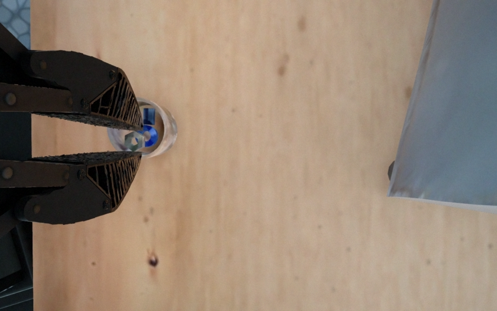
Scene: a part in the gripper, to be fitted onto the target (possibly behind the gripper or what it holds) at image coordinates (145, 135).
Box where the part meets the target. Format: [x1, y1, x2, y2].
[90, 90, 190, 190]
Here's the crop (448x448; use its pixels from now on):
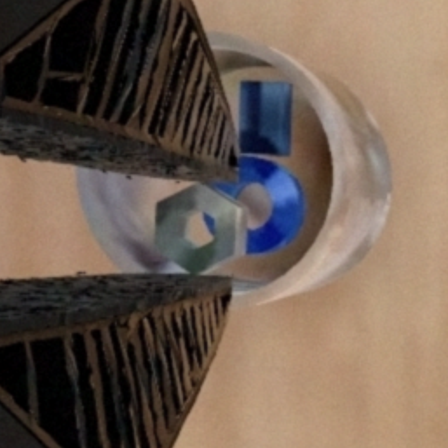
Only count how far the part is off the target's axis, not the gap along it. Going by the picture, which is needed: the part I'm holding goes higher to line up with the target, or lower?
higher
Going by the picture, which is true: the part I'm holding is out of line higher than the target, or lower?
lower
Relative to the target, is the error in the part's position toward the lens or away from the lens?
Toward the lens
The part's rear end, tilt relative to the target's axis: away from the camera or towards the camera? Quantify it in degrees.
5° towards
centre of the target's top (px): [248, 205]
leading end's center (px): [207, 228]
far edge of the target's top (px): [201, 199]
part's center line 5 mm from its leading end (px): [195, 228]
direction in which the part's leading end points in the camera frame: [-0.02, -0.03, 1.00]
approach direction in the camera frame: [0.07, -0.01, 1.00]
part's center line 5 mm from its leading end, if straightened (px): [192, 227]
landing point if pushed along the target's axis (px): [279, 235]
